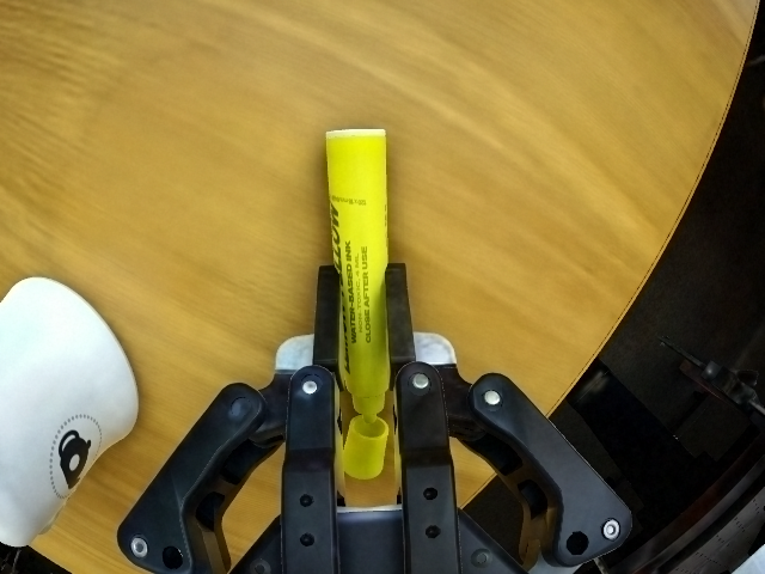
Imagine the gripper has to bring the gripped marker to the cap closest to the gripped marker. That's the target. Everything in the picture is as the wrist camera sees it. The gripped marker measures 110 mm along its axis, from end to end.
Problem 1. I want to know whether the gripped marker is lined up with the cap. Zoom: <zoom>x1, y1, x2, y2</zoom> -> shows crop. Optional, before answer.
<zoom>300, 350, 420, 470</zoom>
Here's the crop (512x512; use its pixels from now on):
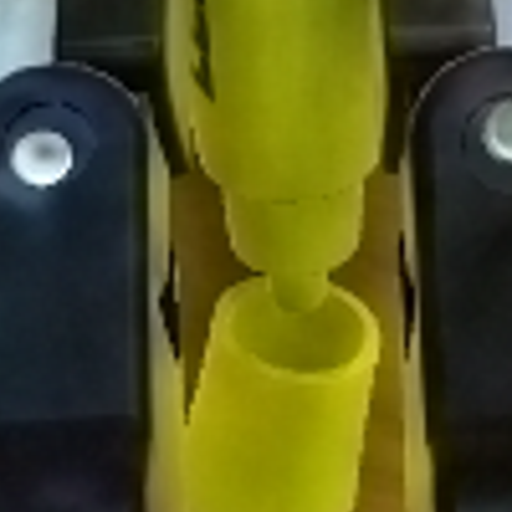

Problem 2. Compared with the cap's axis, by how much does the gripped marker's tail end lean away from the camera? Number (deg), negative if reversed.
-2

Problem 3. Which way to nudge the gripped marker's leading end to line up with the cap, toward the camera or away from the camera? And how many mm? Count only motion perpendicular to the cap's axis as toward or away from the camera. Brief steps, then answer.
Leading end at [299, 311], cap at [297, 325]
Gap along the axis ≈ 0.4 mm
Pushed straight in, it lands at [299, 314]
Its miss has a component of 11.7 px away from the camera
Scale that way ≈ 6.62 px/mm
Offset = 11.7 / 6.62 = 1.8 mm
Final answer: toward, 1.8 mm

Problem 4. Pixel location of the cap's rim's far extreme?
[306, 284]

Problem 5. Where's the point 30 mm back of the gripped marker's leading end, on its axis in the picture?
[284, 46]

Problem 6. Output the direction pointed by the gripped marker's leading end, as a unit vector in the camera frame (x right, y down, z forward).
[0.03, 0.94, 0.35]

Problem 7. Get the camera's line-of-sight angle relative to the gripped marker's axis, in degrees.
49°

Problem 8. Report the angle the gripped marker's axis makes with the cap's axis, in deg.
12°
